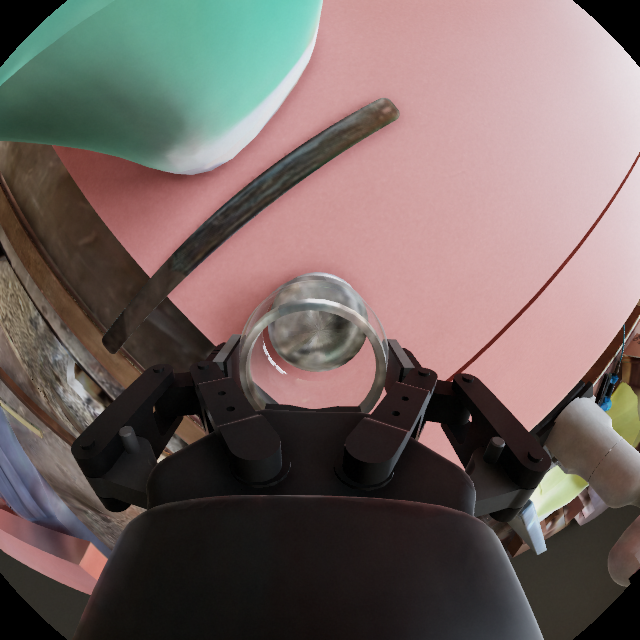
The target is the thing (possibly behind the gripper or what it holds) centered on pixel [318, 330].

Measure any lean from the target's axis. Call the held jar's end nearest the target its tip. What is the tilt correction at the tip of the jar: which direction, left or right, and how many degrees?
Left, 3°
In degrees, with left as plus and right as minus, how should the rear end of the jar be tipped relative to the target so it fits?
-3°
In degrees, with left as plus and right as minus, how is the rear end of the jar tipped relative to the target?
+3°
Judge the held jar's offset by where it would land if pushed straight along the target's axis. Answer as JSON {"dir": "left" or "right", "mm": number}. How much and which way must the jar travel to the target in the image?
{"dir": "right", "mm": 2.9}
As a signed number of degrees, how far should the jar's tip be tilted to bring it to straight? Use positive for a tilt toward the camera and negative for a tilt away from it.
+5°
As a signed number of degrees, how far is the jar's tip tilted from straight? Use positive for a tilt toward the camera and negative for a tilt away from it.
-5°
